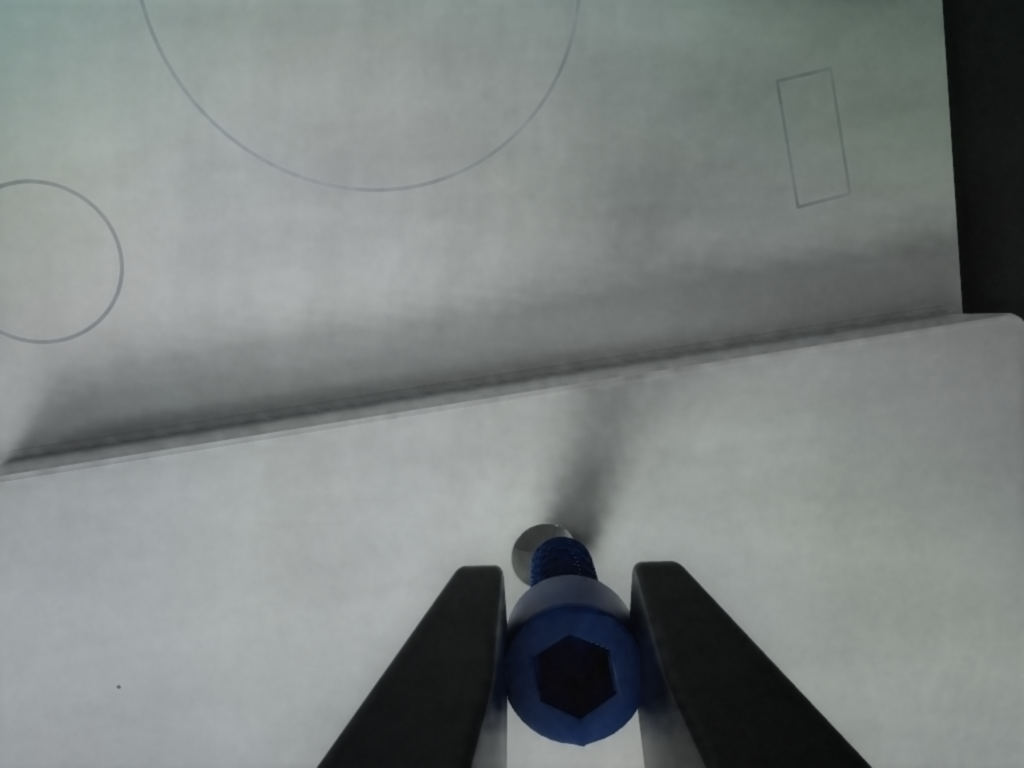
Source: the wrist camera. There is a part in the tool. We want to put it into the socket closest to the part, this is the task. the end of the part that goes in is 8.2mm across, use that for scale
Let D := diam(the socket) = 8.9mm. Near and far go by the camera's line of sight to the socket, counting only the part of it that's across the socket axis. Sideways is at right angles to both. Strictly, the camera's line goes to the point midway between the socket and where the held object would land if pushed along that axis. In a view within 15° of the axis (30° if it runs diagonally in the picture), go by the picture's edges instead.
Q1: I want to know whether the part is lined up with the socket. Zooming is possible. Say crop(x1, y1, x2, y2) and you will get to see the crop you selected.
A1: crop(500, 450, 750, 700)
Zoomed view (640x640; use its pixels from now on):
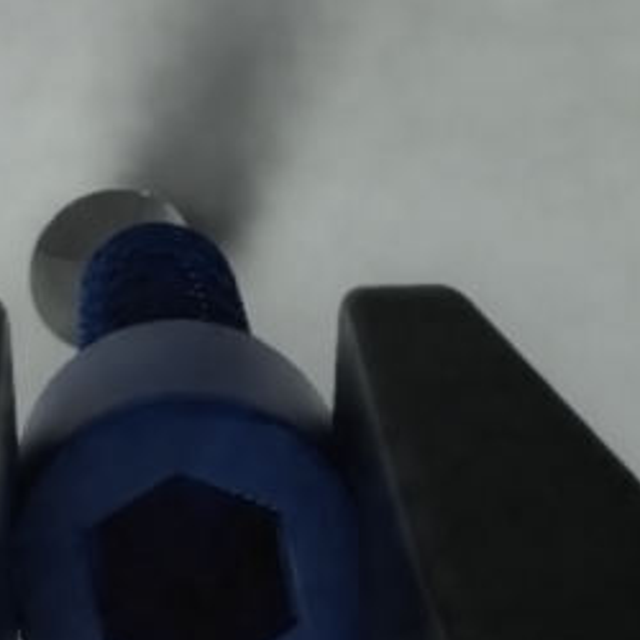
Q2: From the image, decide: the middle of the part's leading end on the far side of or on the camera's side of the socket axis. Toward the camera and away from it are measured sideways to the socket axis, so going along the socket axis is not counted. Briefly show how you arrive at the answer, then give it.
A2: Leading end at (158, 296), socket at (115, 272)
Gap along the axis ≈ 3.3 mm
Pushed straight in, it lands at (146, 273)
Its miss has a component of 14.7 px away from the camera
Scale that way ≈ 17.74 px/mm
Offset = 14.7 / 17.74 = 0.8 mm
Answer: far side
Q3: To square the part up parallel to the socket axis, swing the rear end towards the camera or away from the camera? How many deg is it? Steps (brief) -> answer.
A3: Leading end at (158, 296)
20 mm back along its center line: (176, 465)
If it were straight, that would be at (256, 488)
The difference has a component of 53.0 px towards the camera
At about 23.68 px/mm, that's 53.0 / 23.68 = 2.2 mm
Its rear end leans asin(2.2 / 20) = 6° that way, so its leading end points away from the camera
Answer: away, 6°
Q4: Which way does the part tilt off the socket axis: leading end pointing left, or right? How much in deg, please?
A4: right, 7°
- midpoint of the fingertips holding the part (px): (143, 394)
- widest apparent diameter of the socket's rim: 168 px
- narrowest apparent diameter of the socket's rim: 158 px
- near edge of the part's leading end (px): (124, 224)
